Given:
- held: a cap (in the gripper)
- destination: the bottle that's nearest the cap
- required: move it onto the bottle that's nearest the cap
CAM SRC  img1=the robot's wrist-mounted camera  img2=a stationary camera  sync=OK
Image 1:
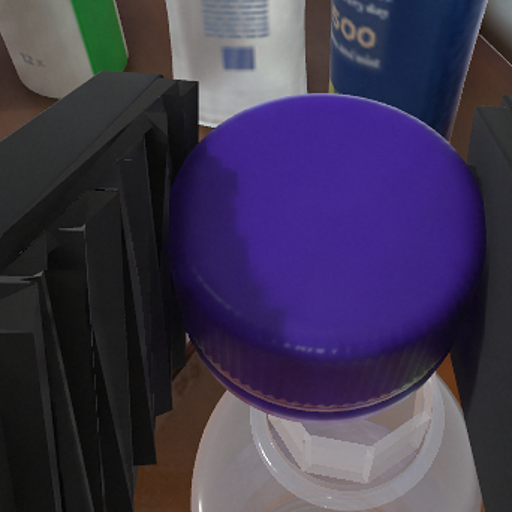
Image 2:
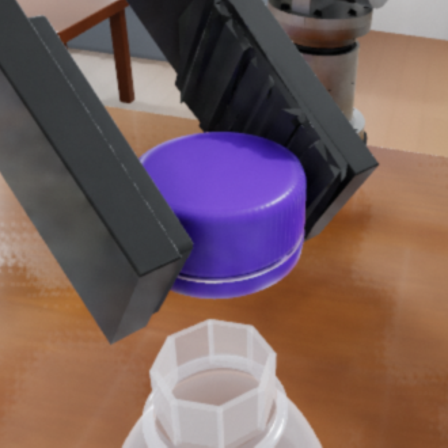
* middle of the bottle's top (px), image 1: [352, 370]
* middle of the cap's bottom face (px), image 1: [322, 293]
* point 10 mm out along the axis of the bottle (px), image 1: [356, 338]
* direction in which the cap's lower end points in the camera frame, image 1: [-0.06, 0.55, 0.83]
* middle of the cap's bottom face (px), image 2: [222, 243]
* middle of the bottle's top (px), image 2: [214, 361]
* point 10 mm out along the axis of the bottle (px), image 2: [212, 325]
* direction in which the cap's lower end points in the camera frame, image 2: [-0.08, 0.83, 0.56]
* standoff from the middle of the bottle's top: 26 mm
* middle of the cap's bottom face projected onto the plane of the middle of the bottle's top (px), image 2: [225, 342]
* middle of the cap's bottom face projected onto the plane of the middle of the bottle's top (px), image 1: [317, 386]
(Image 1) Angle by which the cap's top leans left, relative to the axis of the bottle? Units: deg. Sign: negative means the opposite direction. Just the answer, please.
-1
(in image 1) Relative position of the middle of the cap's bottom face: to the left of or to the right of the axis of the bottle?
left
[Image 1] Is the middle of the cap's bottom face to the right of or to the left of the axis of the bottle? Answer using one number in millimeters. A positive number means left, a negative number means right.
5
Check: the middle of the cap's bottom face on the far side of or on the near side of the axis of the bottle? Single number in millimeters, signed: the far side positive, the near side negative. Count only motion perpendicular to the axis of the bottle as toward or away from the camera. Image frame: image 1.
-3
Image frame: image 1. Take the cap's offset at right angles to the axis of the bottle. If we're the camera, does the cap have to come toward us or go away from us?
away from us
